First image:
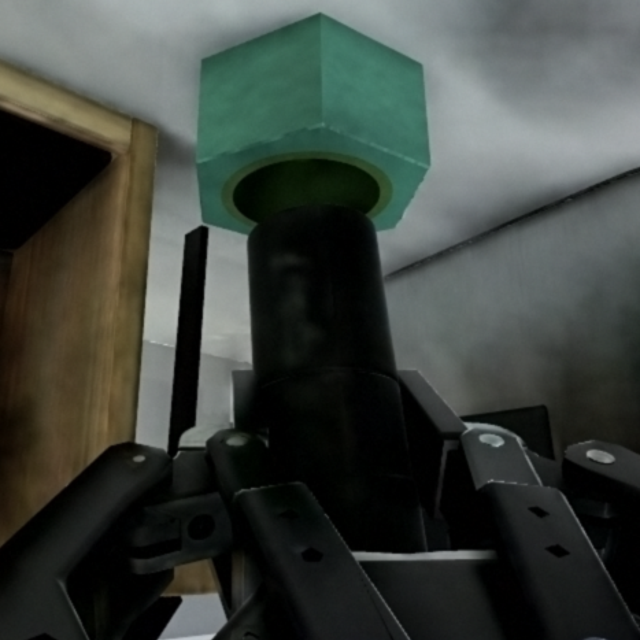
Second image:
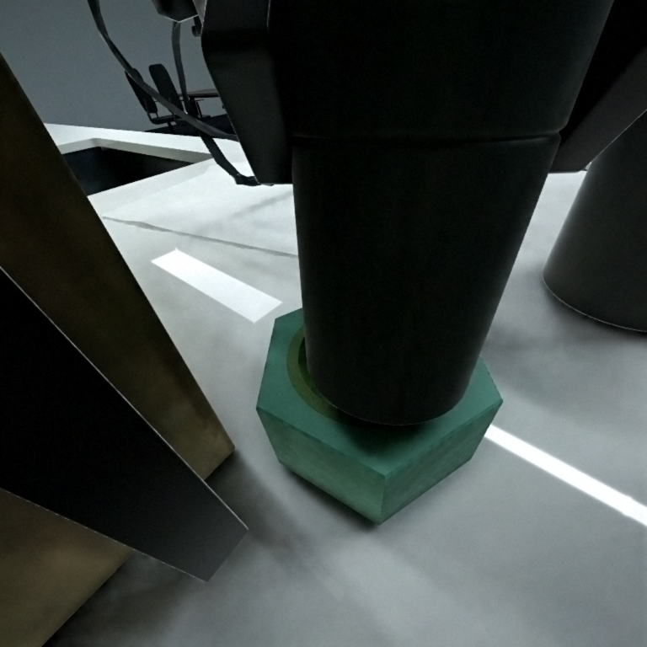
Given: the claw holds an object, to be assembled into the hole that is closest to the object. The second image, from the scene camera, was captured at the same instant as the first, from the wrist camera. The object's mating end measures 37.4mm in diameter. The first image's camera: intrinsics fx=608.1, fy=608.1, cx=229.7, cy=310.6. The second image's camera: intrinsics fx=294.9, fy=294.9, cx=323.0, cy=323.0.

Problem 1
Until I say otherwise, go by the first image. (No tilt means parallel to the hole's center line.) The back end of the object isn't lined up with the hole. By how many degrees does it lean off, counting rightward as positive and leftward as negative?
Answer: +4°
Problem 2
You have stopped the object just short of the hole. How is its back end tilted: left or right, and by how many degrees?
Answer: Right, 4°
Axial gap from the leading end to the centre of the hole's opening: 7.7 mm
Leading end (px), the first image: (310, 239)
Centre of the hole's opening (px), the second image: (369, 351)
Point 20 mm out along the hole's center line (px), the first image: (306, 264)
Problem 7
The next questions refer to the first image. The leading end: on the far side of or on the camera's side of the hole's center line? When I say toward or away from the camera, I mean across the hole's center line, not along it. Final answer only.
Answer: Far side
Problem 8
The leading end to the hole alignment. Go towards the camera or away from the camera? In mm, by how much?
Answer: Towards, 10.3 mm
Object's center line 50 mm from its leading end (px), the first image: (326, 405)
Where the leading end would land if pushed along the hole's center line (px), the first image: (310, 215)
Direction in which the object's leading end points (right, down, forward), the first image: [-0.03, -0.91, 0.41]
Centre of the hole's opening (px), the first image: (305, 198)
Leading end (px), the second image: (384, 359)
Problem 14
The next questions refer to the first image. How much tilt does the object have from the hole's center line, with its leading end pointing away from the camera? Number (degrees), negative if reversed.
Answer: 6
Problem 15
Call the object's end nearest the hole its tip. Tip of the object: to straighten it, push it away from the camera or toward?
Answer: Toward
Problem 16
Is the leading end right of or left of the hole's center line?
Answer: Right
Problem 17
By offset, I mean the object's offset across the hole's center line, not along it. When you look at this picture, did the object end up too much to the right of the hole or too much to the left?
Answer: right
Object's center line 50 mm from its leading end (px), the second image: (417, 101)
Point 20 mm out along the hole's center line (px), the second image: (370, 294)
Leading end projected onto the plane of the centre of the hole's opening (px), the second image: (382, 379)
